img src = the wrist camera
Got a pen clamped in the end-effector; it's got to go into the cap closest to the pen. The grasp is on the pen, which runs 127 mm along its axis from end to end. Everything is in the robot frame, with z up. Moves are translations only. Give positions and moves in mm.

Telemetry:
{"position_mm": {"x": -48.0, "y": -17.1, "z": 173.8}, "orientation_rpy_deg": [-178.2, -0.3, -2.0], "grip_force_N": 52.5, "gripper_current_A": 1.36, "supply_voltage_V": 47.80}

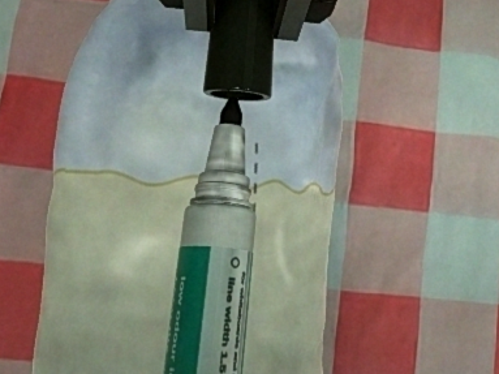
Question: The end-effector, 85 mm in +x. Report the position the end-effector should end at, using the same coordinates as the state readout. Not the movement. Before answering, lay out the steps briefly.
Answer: Now at {"x": -48.0, "y": -17.1, "z": 173.8}
Move by {"x": 85.0, "y": 0.0, "z": 0.0}
x: -48.0 + 85.0 = 37.0
y: -17.1 + 0.0 = -17.1
z: 173.8 + 0.0 = 173.8
So: {"x": 37.0, "y": -17.1, "z": 173.8}
